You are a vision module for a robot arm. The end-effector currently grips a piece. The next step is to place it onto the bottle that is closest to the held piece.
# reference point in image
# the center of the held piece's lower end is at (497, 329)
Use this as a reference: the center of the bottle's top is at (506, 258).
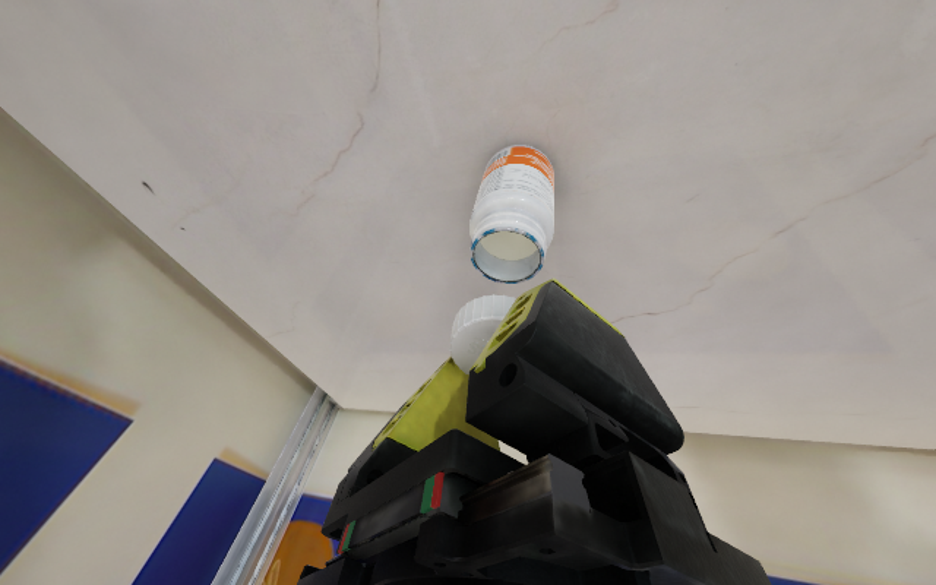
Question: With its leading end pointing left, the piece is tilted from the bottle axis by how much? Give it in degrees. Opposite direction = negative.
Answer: 4
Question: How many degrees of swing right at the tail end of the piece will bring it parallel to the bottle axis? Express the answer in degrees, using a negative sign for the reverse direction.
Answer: -4
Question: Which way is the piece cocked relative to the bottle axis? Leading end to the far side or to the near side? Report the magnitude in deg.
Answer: Far side, 11 deg
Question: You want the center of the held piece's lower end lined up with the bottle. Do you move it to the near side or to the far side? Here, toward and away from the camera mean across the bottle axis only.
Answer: Near side
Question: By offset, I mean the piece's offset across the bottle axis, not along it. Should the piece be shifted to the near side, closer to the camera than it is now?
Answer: Yes
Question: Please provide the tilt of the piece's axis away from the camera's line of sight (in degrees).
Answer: 43 deg
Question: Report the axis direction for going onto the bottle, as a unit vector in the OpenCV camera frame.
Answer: [0.18, -0.73, 0.66]
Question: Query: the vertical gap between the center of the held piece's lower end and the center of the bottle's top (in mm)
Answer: 26.9 mm
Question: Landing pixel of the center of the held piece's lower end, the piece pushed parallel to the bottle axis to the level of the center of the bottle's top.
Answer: (503, 288)
